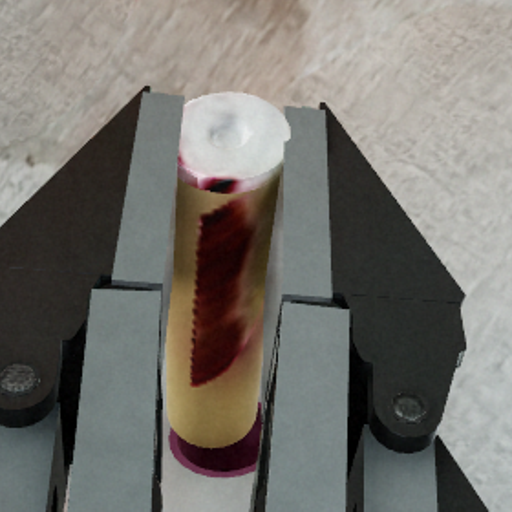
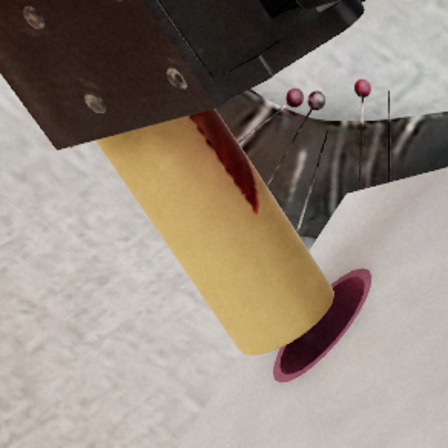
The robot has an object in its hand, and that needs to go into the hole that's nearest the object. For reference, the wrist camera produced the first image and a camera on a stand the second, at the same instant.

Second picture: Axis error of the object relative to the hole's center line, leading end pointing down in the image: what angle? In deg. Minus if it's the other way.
+16

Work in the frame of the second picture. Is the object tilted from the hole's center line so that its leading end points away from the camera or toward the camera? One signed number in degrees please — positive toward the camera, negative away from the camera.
-5

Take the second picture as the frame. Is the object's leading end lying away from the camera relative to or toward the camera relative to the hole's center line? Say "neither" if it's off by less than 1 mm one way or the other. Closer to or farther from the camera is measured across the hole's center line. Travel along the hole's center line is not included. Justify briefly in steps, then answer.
The second picture: leading end at x=286, y=320, hole at x=322, y=324
The first picture: leading end at x=212, y=409, hole at x=226, y=435
Let g be the gap along the axis, d the offset away from the second picture's camera, and s the offset downward in the second picture
s ≈ 2.9 mm
In the second picture it looks 4.5 mm out along the axis: 0.95 g + 0.31 d = 4.5
In the first picture it looks -2.6 mm across the axis (right is positive): 0.85 d - 0.53 s = -2.6
Solving: g = 5.1 mm, d = -1.3 mm
Answer: toward
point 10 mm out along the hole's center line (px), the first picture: x=224, y=395
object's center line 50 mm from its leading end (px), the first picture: x=222, y=234
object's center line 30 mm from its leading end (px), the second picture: x=182, y=165
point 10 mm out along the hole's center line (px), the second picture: x=273, y=285
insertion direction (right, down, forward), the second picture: [0.73, 0.61, 0.30]
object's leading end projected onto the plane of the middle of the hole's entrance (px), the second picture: x=311, y=341
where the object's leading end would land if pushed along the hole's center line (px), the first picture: x=213, y=429

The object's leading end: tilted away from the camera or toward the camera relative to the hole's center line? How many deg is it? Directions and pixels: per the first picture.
away, 16 deg

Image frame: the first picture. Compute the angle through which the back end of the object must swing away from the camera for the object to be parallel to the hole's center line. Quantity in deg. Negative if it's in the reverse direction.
+16
